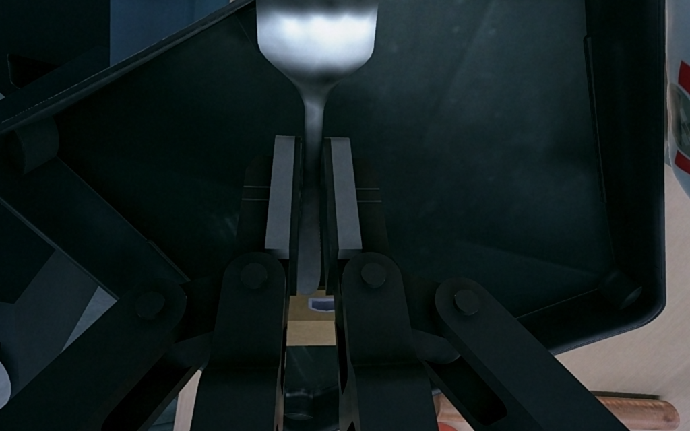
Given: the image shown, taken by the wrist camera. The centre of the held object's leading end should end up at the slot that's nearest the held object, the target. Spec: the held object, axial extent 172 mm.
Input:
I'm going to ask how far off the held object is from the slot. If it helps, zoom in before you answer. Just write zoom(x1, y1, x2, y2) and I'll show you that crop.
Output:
zoom(230, 230, 370, 370)
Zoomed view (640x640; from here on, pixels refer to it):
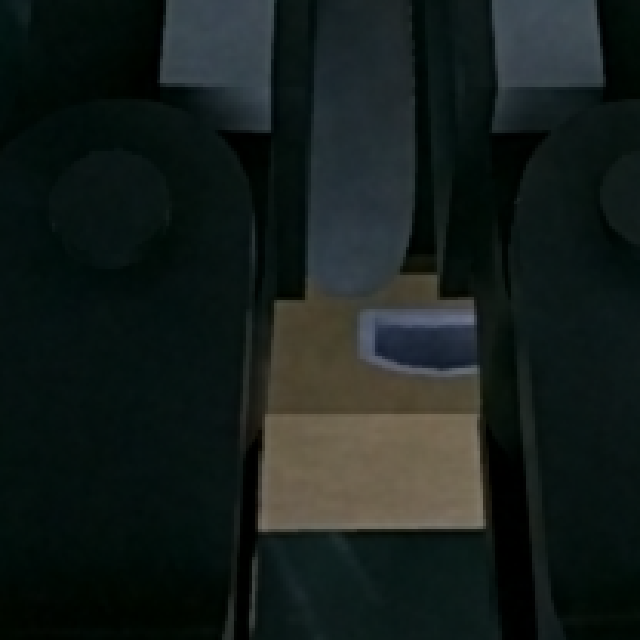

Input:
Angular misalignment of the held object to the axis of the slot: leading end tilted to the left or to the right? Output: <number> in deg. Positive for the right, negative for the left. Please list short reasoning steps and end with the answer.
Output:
Leading end at (351, 289)
50 mm back along its center line: (364, 27)
If it were straight, that would be at (375, 32)
The difference has a component of 11.6 px to the left
At about 12.72 px/mm, that's 11.6 / 12.72 = 0.9 mm
Its rear end leans asin(0.9 / 50) = 1° that way, so its leading end points to the right
Answer: 1

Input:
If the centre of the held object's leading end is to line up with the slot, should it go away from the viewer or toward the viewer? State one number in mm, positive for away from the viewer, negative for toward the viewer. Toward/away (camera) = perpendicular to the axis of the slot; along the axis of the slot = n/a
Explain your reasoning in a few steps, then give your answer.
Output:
Leading end at (351, 289), slot at (441, 343)
Gap along the axis ≈ 22.5 mm
Pushed straight in, it lands at (343, 372)
Its miss has a component of 42.4 px toward the viewer
Scale that way ≈ 8.63 px/mm
Offset = 42.4 / 8.63 = 4.9 mm
Answer: 4.9

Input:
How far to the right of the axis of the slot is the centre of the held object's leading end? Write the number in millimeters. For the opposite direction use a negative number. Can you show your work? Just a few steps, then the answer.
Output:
Leading end at (351, 289), slot at (441, 343)
Gap along the axis ≈ 22.5 mm
Pushed straight in, it lands at (343, 372)
Its miss has a component of 92.4 px to the left
Scale that way ≈ 9.0 px/mm
Offset = 92.4 / 9.0 = 10.3 mm
Answer: -10.3
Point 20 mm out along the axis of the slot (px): (456, 269)
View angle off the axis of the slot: 22°
